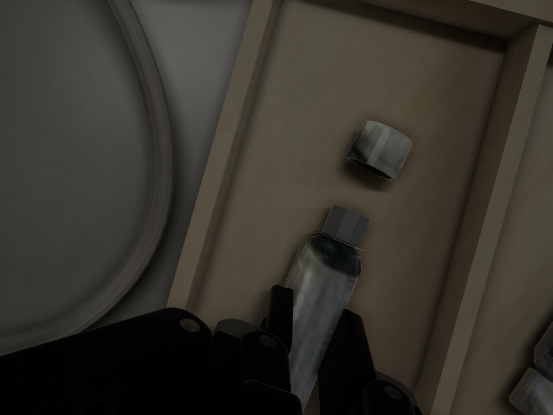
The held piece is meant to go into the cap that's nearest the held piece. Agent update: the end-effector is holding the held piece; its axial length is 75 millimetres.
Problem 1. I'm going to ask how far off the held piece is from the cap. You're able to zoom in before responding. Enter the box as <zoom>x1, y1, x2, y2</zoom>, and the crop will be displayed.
<zoom>230, 120, 460, 350</zoom>
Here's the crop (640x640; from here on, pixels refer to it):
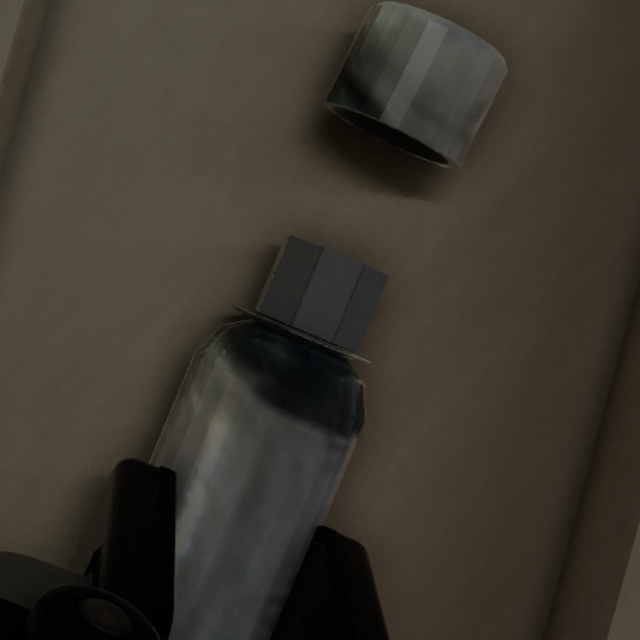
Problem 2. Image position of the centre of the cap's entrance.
(390, 135)
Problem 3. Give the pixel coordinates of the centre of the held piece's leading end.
(336, 255)
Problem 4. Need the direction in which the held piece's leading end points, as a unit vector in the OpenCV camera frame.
[0.38, -0.92, -0.01]
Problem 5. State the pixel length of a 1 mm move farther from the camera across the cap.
1.0
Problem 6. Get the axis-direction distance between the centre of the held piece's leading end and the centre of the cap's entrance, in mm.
15.2 mm
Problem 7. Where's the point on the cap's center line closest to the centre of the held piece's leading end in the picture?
(331, 252)
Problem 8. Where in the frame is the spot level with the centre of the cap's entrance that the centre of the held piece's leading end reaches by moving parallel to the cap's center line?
(394, 140)
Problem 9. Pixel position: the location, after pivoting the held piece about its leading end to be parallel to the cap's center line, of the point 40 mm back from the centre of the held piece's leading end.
(185, 555)
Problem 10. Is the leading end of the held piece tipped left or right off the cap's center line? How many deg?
left, 4 degrees
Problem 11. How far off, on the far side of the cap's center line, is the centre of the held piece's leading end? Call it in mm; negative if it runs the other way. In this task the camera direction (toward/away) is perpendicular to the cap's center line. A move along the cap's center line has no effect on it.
+2.2
